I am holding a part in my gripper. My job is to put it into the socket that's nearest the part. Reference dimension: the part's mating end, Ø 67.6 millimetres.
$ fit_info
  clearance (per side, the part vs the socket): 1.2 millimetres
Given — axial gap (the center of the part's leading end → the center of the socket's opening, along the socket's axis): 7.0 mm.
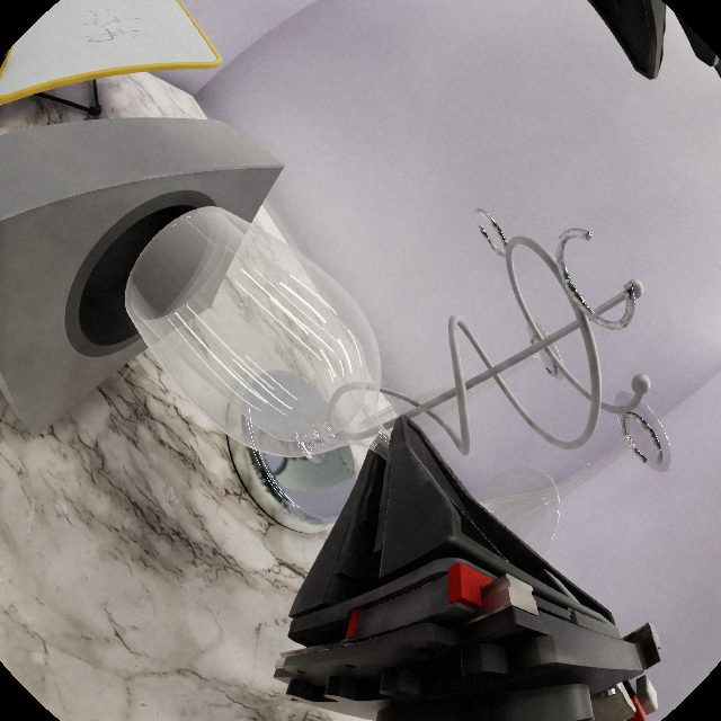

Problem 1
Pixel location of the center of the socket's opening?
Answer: (148, 279)

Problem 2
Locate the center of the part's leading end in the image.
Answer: (181, 267)

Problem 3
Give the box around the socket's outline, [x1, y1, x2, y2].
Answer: [78, 205, 209, 345]

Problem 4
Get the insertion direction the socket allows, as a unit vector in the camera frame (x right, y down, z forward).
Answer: [-0.75, -0.65, -0.13]

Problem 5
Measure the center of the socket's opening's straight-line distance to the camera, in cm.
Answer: 14.3 cm

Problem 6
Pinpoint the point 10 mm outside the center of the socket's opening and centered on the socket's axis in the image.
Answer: (162, 294)

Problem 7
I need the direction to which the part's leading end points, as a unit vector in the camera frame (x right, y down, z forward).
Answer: [-0.76, -0.65, -0.07]

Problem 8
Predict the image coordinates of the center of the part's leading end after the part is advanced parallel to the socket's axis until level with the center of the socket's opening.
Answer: (171, 257)

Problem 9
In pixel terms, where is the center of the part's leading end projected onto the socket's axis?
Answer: (158, 289)

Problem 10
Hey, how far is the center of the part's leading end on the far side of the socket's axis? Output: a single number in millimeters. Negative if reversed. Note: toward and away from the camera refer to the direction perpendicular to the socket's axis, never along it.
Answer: +2.5

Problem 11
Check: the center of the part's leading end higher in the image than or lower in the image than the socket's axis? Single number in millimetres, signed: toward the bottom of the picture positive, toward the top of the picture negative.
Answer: -13.2

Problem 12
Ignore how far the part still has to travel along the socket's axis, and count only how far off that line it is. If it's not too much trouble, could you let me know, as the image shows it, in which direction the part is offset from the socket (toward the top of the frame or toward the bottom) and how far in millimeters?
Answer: Toward the top of the frame, 13.2 mm

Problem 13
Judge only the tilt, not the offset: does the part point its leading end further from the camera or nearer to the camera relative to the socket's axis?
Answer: Further
